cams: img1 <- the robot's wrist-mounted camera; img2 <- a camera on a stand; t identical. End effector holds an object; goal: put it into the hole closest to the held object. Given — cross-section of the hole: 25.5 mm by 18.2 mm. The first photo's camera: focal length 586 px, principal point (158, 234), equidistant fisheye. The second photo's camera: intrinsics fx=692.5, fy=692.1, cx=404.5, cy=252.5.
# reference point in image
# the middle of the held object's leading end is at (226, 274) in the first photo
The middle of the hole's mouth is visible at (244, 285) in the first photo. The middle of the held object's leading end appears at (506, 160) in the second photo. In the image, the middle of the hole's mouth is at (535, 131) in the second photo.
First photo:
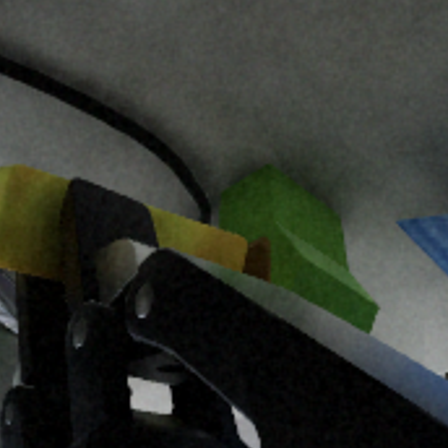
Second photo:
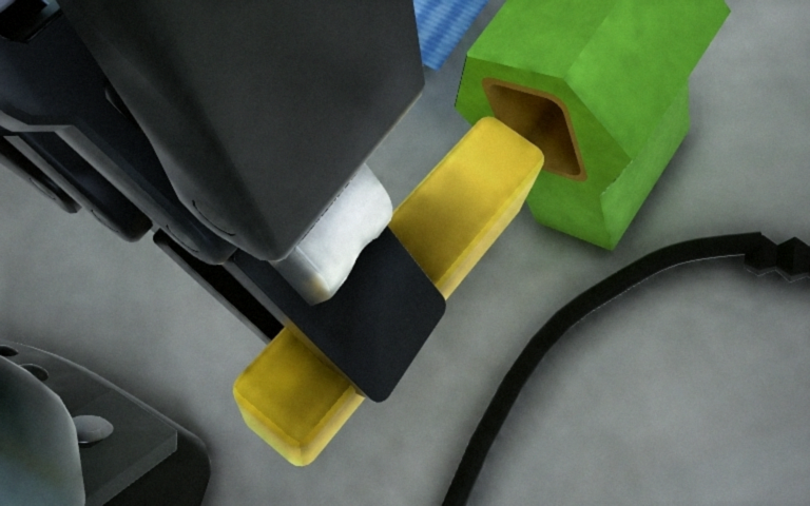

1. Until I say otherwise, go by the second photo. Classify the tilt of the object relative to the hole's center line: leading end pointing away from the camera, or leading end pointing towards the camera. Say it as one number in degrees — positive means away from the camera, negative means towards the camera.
11
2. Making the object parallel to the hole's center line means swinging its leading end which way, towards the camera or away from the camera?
towards
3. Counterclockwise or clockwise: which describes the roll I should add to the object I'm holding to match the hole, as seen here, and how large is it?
Counterclockwise, 27°.
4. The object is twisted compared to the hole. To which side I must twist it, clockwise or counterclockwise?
Counterclockwise
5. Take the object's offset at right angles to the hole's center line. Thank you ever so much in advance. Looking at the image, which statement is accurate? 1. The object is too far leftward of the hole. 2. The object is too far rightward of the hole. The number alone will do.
1
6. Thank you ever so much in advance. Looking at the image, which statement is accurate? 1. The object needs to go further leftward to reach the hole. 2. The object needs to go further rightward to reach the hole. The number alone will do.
2
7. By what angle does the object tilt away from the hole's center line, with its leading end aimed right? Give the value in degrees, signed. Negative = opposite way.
5
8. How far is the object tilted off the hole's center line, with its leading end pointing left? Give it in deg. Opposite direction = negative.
-5
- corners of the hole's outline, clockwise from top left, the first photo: (224, 260), (266, 239), (268, 313), (222, 331)
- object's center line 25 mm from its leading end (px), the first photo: (160, 257)
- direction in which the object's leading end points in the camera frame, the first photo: [0.78, 0.23, 0.59]
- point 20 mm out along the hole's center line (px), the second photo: (485, 202)
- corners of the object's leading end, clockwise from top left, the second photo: (489, 108), (551, 149), (522, 206), (468, 168)
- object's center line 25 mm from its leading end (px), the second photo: (437, 239)
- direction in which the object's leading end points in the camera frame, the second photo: [0.61, -0.68, 0.41]
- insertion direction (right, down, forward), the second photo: [0.57, -0.79, 0.24]
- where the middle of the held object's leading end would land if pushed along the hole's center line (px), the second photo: (529, 127)
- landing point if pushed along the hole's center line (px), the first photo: (247, 286)
